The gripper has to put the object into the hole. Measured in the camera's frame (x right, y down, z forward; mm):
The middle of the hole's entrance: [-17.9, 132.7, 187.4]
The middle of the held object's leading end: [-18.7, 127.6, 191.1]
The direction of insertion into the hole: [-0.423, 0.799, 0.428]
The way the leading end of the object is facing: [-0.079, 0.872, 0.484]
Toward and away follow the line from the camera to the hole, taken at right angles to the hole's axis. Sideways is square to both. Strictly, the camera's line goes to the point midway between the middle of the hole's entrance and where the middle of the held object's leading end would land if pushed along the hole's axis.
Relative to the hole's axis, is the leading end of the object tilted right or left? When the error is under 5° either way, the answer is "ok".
right

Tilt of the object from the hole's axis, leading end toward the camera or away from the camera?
away

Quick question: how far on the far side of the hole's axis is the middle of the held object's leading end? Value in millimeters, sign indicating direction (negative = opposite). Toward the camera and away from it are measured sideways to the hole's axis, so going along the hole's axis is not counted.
3.6

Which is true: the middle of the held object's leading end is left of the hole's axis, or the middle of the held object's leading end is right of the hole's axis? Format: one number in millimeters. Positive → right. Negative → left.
-4.7
